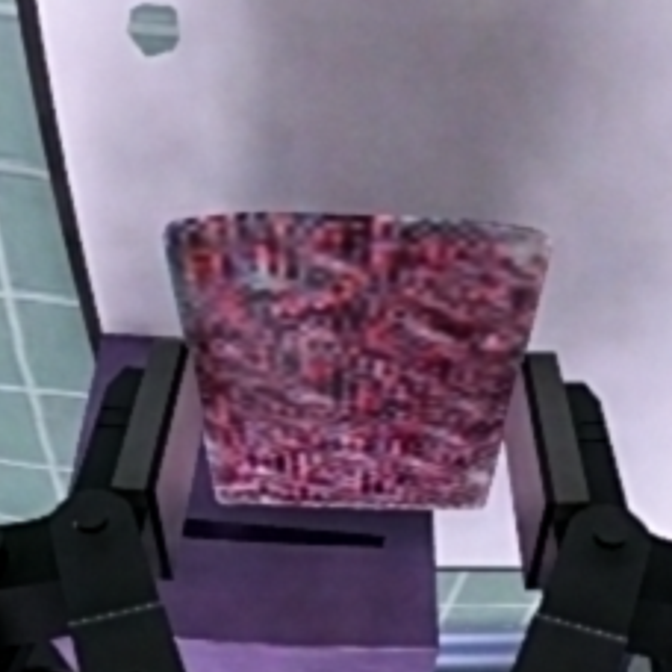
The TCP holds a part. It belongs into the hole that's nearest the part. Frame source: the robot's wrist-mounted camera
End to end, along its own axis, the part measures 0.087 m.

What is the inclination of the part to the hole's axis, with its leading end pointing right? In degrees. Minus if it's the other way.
1
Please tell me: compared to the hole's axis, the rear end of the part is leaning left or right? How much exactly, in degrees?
Left, 1°
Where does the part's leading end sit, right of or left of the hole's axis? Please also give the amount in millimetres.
Right, 21.9 mm
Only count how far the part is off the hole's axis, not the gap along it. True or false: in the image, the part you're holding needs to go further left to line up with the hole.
True
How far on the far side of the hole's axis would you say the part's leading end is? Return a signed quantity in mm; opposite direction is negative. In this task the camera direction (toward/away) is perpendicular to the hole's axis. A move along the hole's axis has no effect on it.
-4.1
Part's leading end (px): [351, 506]
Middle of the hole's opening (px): [253, 532]
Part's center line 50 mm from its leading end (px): [353, 371]
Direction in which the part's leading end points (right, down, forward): [-0.06, 0.76, 0.65]
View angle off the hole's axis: 26°
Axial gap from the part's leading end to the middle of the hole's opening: 19.2 mm
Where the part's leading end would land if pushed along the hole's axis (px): [349, 544]
